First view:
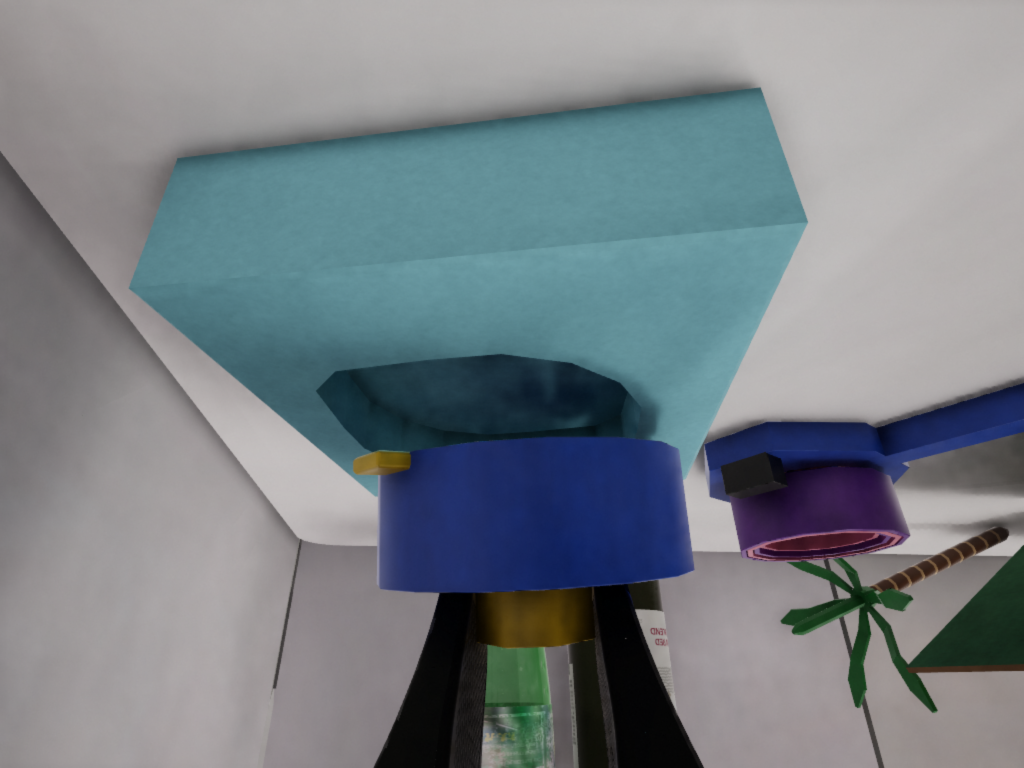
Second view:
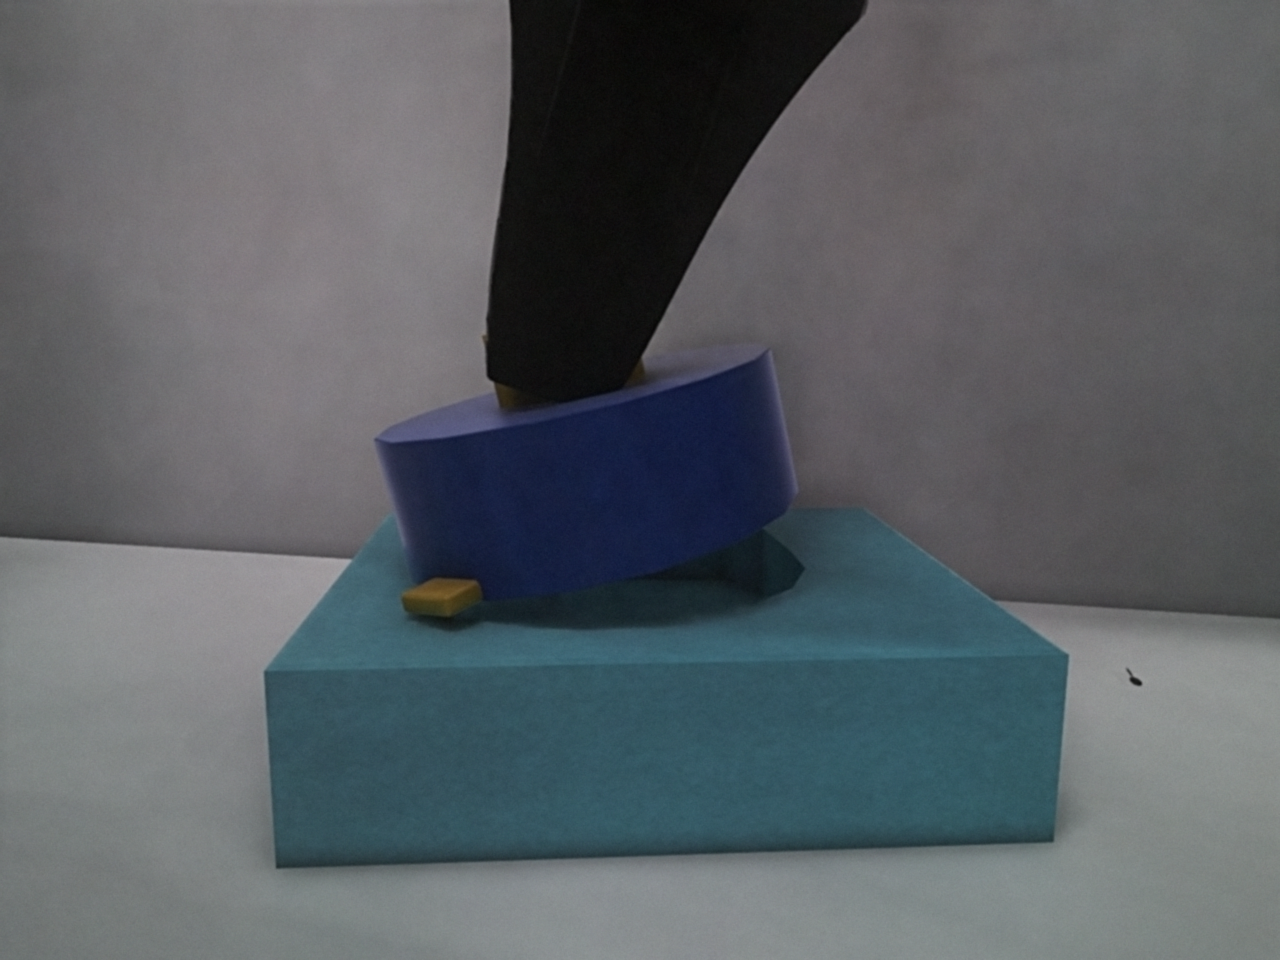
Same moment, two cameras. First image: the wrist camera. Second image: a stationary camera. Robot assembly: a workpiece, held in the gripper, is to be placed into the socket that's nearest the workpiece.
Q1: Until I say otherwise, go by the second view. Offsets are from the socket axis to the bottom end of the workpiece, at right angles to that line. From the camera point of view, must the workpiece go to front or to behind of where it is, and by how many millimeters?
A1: To behind, 8.2 mm
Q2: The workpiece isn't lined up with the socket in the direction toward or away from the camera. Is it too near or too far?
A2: Too near
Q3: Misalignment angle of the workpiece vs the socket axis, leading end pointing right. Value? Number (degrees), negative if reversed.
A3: +13
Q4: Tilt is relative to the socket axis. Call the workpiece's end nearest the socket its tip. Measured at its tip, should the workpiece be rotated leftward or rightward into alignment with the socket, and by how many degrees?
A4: Leftward, 13°
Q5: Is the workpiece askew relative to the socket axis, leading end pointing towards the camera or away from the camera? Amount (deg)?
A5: 1 degree away
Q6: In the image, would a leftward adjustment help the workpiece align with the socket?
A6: No
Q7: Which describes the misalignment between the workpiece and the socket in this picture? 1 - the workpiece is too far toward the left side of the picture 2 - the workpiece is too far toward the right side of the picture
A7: 1
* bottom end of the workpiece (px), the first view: (527, 462)
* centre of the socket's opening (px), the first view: (493, 429)
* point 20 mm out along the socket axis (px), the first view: (493, 508)
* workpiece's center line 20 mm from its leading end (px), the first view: (532, 547)
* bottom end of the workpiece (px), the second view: (605, 528)
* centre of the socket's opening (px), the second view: (614, 561)
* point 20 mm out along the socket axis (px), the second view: (614, 459)
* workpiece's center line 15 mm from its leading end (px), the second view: (587, 450)
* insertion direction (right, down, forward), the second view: [-0.01, 0.98, 0.18]
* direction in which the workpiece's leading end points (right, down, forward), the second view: [0.22, 0.96, 0.20]
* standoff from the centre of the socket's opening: 8.4 mm
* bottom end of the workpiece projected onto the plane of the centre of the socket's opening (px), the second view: (605, 572)
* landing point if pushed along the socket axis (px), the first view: (526, 430)
